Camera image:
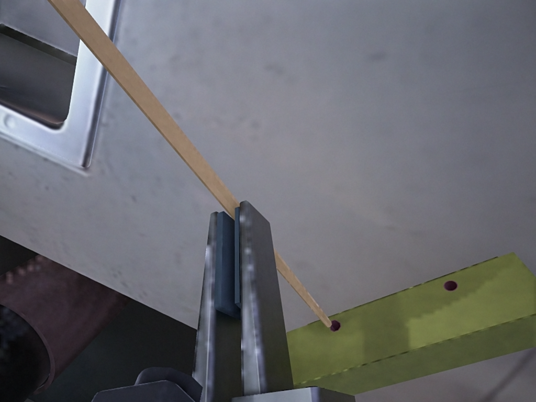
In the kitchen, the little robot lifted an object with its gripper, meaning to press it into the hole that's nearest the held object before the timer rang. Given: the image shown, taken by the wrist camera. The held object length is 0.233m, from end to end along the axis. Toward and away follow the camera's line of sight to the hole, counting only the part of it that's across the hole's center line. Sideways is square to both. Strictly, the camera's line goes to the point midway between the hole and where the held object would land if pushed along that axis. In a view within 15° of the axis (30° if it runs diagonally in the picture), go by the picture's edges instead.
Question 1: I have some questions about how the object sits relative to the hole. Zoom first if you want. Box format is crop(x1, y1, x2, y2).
crop(270, 260, 370, 360)
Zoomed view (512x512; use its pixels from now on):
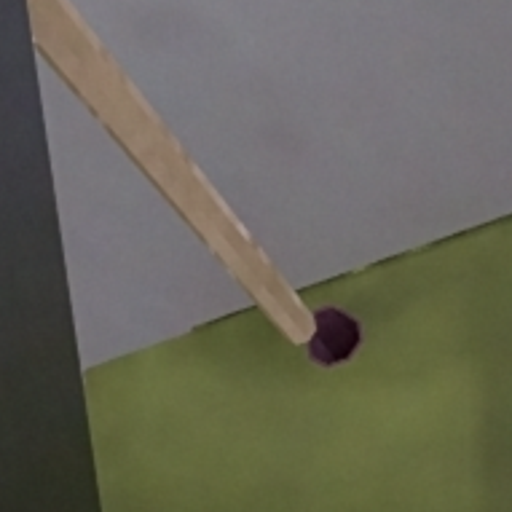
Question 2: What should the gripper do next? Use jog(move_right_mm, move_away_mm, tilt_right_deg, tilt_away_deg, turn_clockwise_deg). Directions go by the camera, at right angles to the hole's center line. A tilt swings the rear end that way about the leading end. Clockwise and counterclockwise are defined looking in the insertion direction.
jog(2.6, 0.8, 0, 9, 0)
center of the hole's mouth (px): (333, 334)
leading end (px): (299, 324)
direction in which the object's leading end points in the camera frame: [0.47, 0.67, 0.58]
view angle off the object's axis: 32 deg
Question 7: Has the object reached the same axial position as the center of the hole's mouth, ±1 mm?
no
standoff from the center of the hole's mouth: 6.4 mm
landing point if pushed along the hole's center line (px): (321, 351)
